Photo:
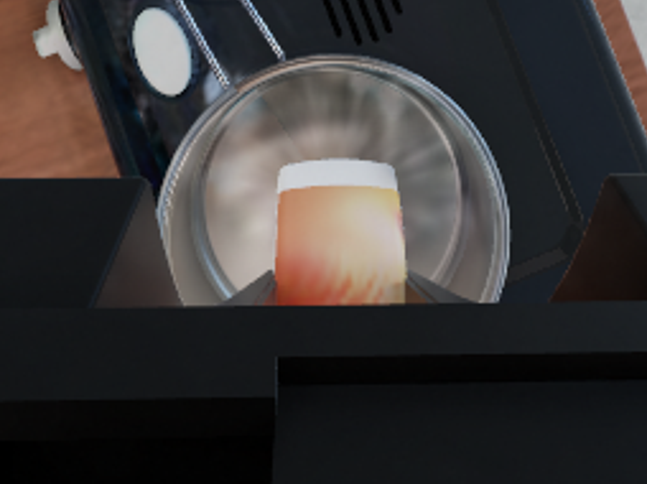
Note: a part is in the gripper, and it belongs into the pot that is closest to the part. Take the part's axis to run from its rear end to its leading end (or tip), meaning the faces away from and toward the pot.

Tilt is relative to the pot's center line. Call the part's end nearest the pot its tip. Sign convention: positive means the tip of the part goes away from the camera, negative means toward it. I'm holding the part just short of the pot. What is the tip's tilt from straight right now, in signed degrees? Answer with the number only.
-3
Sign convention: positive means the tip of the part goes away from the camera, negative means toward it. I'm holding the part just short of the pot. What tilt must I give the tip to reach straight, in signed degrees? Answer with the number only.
3
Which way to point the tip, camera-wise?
Away from the camera.
